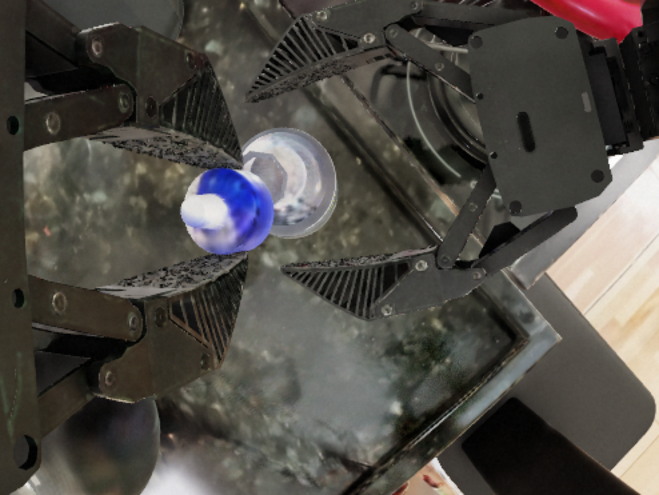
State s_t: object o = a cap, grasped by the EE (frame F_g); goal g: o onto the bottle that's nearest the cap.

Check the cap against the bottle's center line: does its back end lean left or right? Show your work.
Leading end at (238, 210)
30 mm back along its center line: (194, 211)
If it were straight, that would be at (226, 210)
The difference has a component of 33.6 px left
At about 3.06 px/mm, that's 33.6 / 3.06 = 11.0 mm
Its back end leans asin(11.0 / 30) = 22° that way, so its leading end points right
Answer: Left

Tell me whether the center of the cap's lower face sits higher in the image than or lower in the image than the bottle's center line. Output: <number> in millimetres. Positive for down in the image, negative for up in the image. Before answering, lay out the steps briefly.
Leading end at (238, 210), bottle at (257, 180)
Gap along the axis ≈ 21.3 mm
Pushed straight on, it lands at (244, 211)
Its miss has a component of 31.1 px down in the image
Scale that way ≈ 2.51 px/mm
Offset = 31.1 / 2.51 = 12.4 mm
Answer: 12.4

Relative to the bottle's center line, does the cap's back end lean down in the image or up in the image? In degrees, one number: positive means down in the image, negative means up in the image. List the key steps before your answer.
Leading end at (238, 210)
30 mm back along its center line: (194, 211)
If it were straight, that would be at (226, 210)
The difference has a component of 2.6 px down in the image
At about 3.19 px/mm, that's 2.6 / 3.19 = 0.8 mm
Its back end leans asin(0.8 / 30) = 2° that way, so its leading end points up in the image
Answer: 2

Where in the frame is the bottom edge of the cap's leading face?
(238, 252)

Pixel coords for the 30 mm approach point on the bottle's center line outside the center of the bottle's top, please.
(250, 175)
